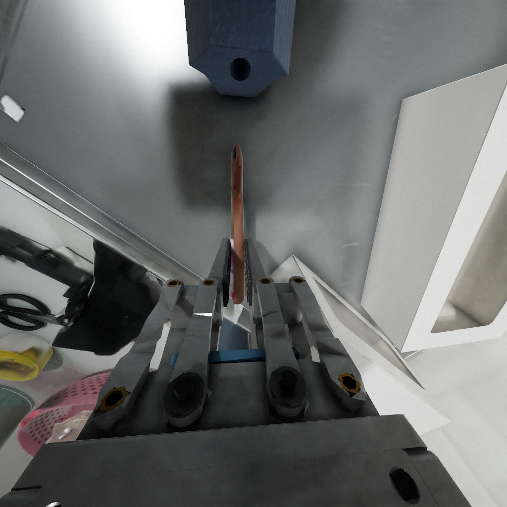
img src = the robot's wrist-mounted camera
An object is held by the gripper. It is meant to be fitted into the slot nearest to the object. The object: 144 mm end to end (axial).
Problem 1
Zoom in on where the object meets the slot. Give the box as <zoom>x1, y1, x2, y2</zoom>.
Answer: <zoom>50, 0, 350, 300</zoom>
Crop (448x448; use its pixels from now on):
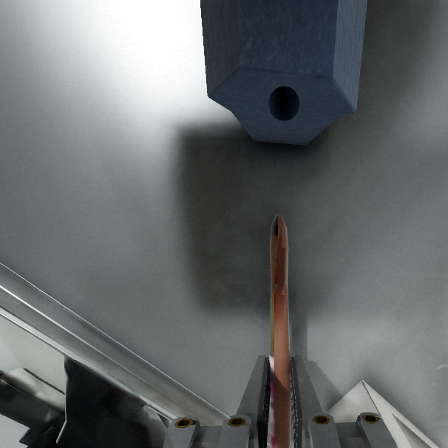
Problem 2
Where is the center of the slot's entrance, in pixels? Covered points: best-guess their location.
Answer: [283, 105]
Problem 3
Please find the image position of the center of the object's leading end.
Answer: [278, 216]
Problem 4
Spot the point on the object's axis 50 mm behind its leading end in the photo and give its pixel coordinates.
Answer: [279, 315]
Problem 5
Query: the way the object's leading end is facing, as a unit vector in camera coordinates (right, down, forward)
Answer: [0.02, -0.92, -0.40]
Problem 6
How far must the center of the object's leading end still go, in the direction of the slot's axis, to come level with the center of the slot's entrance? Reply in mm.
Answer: 39 mm
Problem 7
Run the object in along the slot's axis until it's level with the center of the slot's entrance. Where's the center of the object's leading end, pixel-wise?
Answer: [279, 115]
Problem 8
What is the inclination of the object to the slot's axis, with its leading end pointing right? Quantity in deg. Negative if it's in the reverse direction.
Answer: -1
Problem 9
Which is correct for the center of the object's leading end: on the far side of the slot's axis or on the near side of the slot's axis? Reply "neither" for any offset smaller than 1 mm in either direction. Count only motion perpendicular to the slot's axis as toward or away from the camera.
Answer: far side
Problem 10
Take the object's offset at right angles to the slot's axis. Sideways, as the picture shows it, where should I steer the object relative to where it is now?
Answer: Further right
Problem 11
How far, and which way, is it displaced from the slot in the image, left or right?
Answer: 2 mm left
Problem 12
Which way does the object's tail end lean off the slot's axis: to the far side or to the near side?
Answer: near side
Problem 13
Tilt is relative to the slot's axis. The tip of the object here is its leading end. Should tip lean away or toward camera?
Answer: toward
